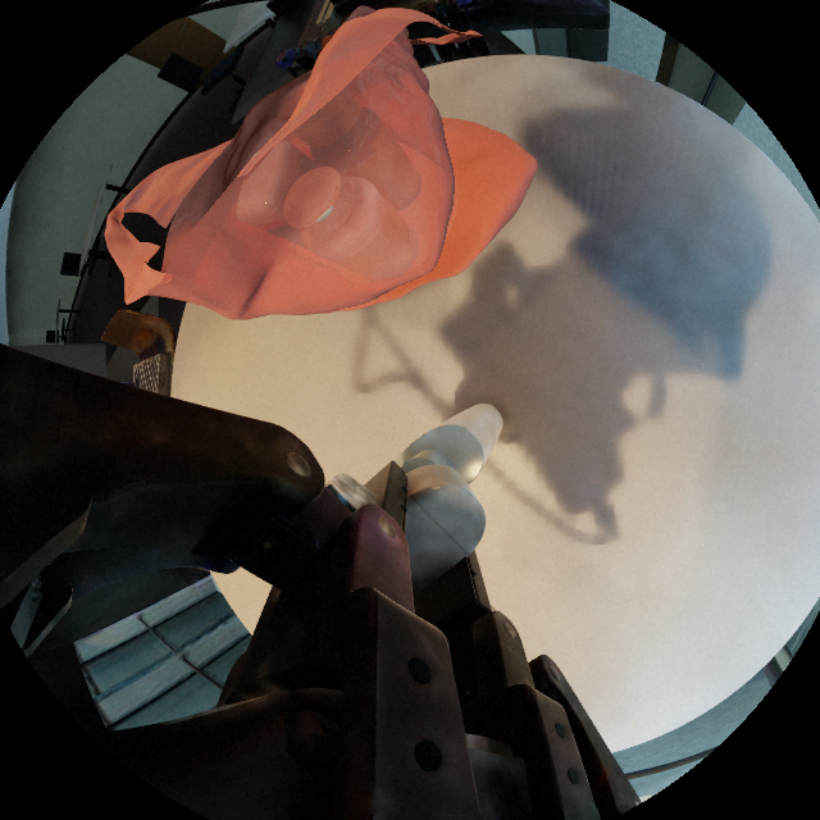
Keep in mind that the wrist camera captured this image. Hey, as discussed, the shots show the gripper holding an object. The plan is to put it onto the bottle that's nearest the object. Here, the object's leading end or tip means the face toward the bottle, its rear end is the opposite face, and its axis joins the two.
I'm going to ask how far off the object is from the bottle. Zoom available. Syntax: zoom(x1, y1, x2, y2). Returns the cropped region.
zoom(310, 410, 500, 600)
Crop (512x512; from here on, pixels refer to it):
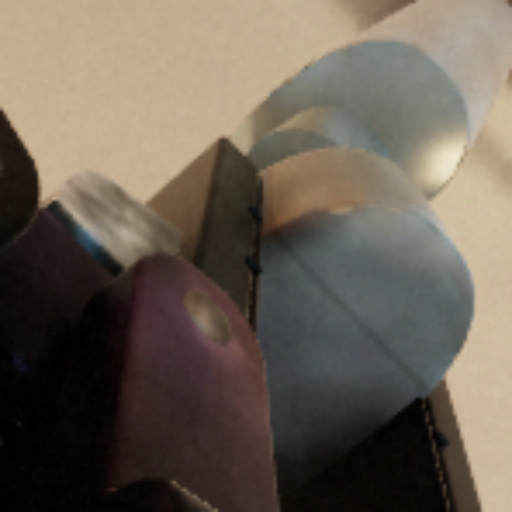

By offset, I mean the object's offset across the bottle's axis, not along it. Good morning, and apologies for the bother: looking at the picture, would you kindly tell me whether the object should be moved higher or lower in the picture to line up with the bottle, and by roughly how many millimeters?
Higher, by 9.1 mm

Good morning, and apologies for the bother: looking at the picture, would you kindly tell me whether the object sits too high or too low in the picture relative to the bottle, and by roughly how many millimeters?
Too low, by 9.1 mm

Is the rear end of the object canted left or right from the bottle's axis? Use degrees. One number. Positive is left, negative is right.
-23

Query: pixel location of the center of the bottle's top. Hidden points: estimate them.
[299, 193]

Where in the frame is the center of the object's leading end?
[270, 297]

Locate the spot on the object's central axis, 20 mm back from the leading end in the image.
[276, 379]

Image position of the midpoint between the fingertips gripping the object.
[271, 302]

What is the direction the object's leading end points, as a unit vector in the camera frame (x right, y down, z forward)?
[-0.03, -0.09, 1.00]

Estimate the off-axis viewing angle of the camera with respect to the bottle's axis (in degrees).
27°

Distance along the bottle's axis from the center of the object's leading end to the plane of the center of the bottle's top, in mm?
13.8 mm

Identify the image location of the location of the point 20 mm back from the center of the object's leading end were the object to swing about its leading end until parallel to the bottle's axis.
[201, 375]

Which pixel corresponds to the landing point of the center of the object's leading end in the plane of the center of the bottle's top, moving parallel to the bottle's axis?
[306, 255]
